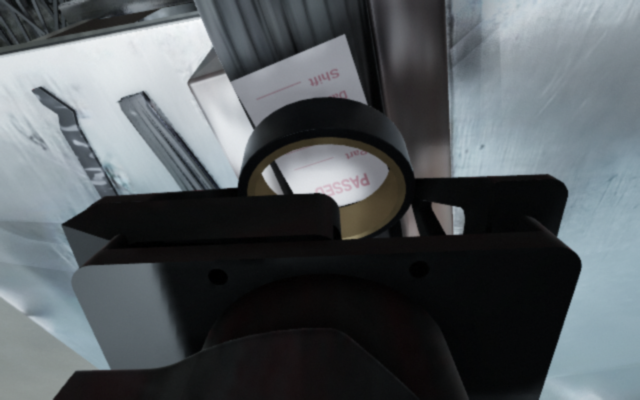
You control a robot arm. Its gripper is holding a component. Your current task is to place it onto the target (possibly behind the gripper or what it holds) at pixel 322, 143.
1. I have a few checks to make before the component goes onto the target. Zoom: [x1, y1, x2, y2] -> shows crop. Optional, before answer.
[220, 0, 550, 330]
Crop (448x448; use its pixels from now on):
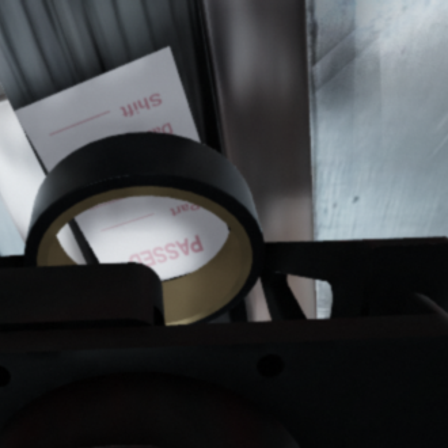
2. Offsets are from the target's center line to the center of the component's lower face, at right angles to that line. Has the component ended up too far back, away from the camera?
Yes
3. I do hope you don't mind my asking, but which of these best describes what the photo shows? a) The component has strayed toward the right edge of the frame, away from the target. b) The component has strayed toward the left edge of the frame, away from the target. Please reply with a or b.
a
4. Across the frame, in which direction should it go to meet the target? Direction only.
left
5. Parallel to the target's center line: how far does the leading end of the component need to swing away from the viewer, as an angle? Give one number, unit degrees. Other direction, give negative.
8.9
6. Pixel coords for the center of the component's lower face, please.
(143, 227)
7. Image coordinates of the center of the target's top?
(138, 194)
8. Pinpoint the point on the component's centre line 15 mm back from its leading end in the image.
(144, 256)
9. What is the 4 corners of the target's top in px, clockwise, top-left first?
(11, 112), (170, 45), (238, 260), (117, 295)
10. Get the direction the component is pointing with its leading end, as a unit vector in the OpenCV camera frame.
[-0.01, -0.75, 0.66]
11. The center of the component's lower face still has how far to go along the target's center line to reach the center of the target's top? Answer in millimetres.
7.1 mm
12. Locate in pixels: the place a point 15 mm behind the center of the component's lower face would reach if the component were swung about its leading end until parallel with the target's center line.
(143, 251)
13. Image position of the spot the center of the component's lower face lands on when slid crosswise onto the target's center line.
(138, 204)
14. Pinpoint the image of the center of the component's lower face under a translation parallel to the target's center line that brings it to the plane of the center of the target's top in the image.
(143, 217)
